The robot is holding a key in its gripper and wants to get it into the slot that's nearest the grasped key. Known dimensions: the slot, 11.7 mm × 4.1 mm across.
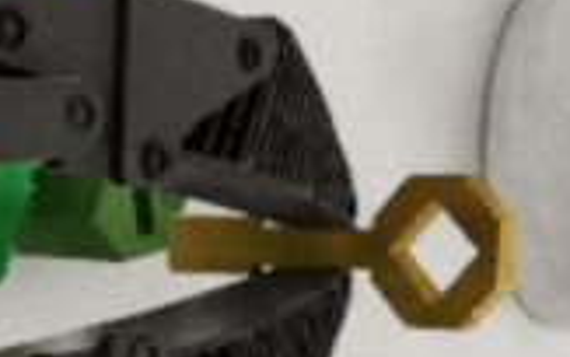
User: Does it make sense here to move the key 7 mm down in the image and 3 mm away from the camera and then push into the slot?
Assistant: Not yet. That move goes the wrong way. Twist the key 13° counterclockwise, as seen from its tail end. Shift the key 7 mm up in the image and 3 mm away from the camera. Then guide it straight in.
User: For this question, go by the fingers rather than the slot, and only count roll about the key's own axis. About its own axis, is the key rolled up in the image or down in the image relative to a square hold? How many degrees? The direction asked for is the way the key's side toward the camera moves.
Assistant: Down, 1°
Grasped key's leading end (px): (169, 243)
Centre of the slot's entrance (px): (143, 207)
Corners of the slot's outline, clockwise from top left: (131, 180), (148, 176), (155, 233), (138, 238)
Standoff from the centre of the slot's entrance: 11 mm
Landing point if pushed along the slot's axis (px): (128, 240)
